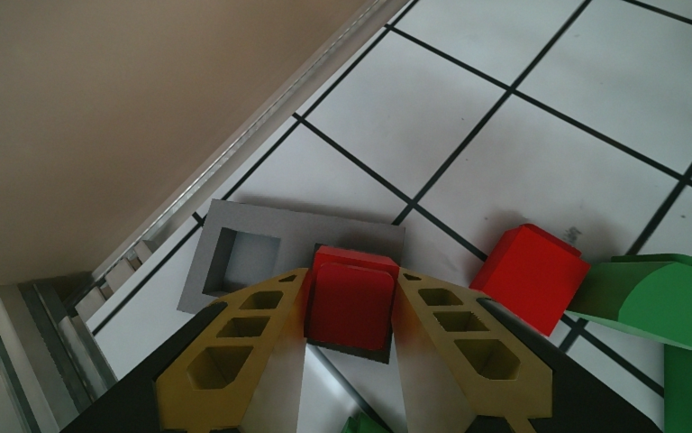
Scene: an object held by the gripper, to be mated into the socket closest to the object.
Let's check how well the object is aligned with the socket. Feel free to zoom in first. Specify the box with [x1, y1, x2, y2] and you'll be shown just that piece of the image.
[280, 180, 460, 360]
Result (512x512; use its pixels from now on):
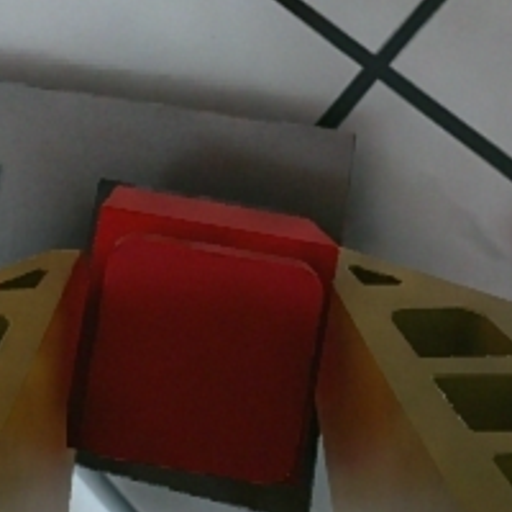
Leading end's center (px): (196, 299)
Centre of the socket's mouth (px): (178, 300)
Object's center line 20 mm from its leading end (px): (200, 350)
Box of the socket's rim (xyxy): [55, 177, 299, 439]
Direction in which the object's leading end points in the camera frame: [-0.01, 0.00, 1.00]
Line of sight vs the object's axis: 17.9°
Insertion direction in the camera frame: [0.13, 0.23, 0.96]
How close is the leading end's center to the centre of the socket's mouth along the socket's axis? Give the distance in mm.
Unclear when looking along the axis: roughly 2 to 15 mm. A side view would help.
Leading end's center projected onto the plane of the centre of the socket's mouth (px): (202, 296)
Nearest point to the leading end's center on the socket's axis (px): (171, 303)
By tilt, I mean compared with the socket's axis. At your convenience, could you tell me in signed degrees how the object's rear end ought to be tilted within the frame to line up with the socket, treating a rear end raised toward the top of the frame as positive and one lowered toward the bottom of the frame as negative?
+13.7°
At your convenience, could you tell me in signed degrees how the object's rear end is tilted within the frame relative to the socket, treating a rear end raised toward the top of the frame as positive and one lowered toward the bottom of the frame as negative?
-13.7°
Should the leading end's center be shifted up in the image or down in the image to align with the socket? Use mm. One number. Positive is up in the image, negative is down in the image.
-1
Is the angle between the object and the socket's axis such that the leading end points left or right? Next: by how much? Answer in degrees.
Left, 8.1°
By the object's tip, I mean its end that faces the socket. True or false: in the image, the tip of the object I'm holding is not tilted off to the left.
False
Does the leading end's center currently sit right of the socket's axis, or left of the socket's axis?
Right
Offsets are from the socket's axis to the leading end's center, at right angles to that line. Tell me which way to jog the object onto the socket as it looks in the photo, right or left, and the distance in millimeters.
Left, 4 millimeters
